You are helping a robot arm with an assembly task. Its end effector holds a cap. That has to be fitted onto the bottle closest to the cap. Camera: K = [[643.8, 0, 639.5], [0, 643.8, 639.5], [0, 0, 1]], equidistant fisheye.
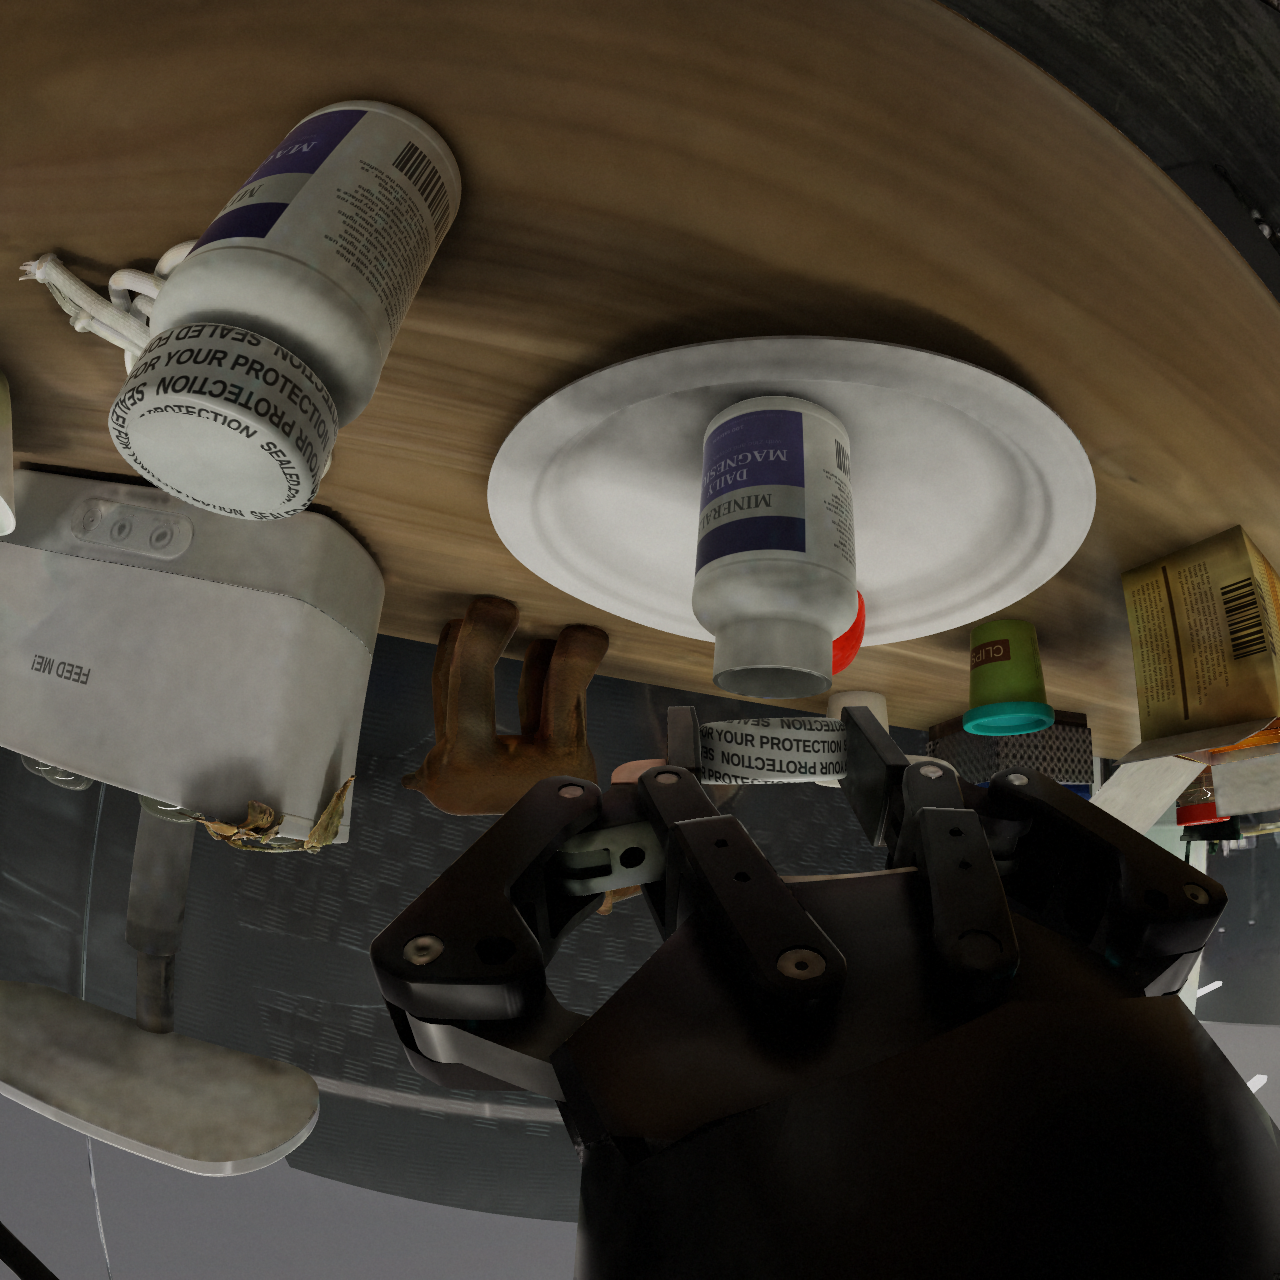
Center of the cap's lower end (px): [770, 723]
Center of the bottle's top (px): [772, 684]
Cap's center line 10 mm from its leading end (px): [771, 761]
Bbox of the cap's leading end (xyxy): [696, 716, 843, 727]
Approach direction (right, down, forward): [0.10, -0.94, 0.32]
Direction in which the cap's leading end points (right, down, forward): [-0.01, -0.98, 0.20]
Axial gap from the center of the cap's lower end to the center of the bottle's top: 10.6 mm
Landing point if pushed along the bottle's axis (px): [772, 684]
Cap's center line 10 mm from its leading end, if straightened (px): [767, 760]
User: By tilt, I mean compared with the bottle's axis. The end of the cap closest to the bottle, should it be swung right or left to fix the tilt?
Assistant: It should be swung right.
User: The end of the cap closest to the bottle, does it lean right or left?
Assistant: It leans left.
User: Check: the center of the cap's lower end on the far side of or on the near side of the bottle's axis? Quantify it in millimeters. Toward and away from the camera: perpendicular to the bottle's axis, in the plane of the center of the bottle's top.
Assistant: Near side, 0.1 mm
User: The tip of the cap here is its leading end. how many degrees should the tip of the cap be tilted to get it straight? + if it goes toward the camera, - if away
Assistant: -9°
